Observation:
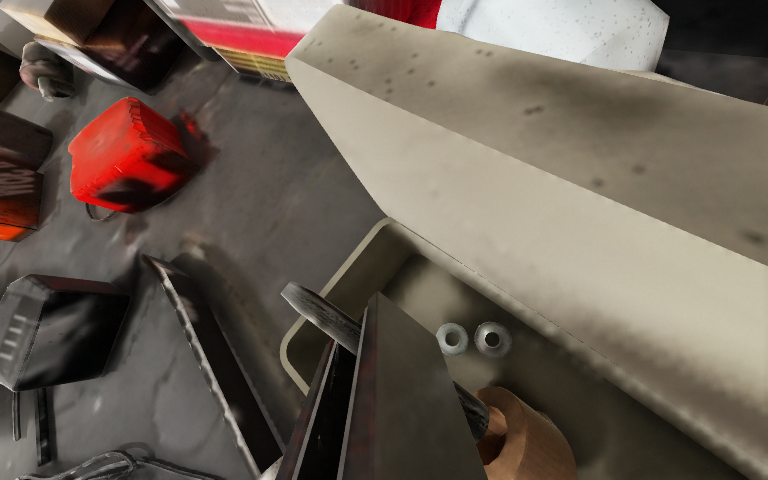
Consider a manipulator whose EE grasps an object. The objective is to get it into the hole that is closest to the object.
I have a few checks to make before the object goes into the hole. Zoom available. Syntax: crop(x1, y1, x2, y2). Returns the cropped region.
crop(410, 360, 530, 480)
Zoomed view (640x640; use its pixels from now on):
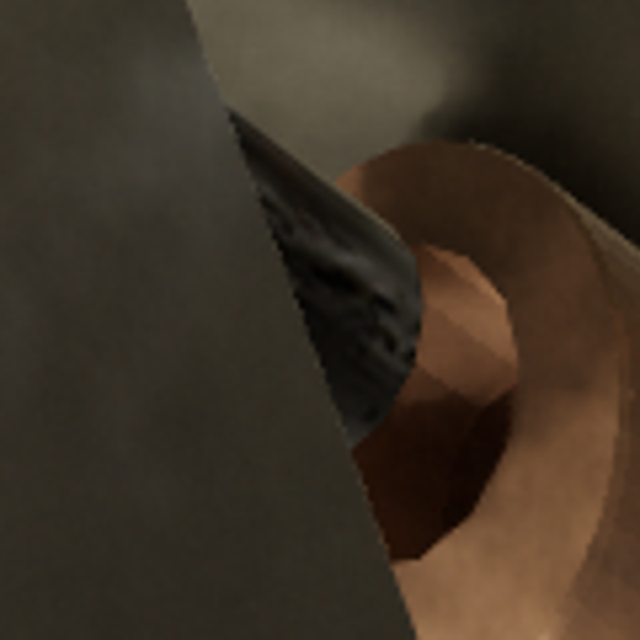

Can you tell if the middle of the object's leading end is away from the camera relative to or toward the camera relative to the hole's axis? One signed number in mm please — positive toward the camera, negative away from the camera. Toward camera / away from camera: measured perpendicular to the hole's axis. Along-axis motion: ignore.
3

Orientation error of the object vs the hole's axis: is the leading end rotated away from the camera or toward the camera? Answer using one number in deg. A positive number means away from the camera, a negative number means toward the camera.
0

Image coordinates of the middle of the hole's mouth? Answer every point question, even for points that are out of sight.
(392, 395)

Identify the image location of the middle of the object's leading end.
(327, 335)

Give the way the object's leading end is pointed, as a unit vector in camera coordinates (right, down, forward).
[0.77, 0.62, 0.12]

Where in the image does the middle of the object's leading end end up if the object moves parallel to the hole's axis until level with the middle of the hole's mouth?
(434, 414)

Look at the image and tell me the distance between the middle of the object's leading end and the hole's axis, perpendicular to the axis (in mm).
3 mm
